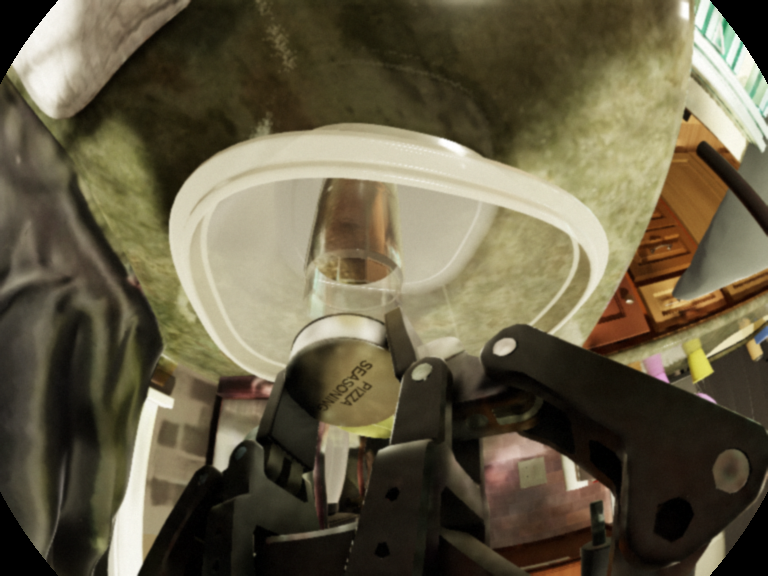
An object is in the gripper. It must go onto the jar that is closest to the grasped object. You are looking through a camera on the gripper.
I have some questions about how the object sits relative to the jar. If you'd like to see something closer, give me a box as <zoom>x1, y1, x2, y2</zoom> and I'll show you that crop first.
<zoom>270, 270, 450, 450</zoom>
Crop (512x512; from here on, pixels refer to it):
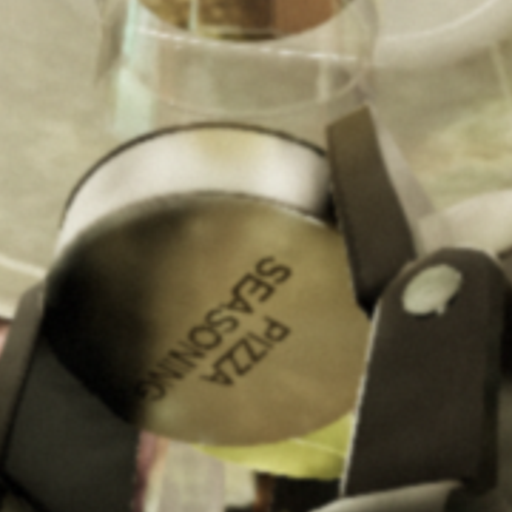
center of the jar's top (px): (234, 114)
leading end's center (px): (224, 263)
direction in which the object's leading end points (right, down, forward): [-0.06, -0.43, 0.90]
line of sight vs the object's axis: 40°
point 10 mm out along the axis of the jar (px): (232, 181)
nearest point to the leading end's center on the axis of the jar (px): (230, 233)
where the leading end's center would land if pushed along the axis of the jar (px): (229, 151)

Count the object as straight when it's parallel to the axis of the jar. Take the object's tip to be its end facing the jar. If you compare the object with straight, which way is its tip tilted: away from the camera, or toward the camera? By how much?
Away from the camera, 28 degrees

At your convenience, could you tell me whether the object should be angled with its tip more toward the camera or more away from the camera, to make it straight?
Toward

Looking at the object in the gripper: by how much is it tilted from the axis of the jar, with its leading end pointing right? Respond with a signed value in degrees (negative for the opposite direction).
+1

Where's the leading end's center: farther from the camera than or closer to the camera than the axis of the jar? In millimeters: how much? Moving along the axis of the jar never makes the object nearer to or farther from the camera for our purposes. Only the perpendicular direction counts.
10 mm farther
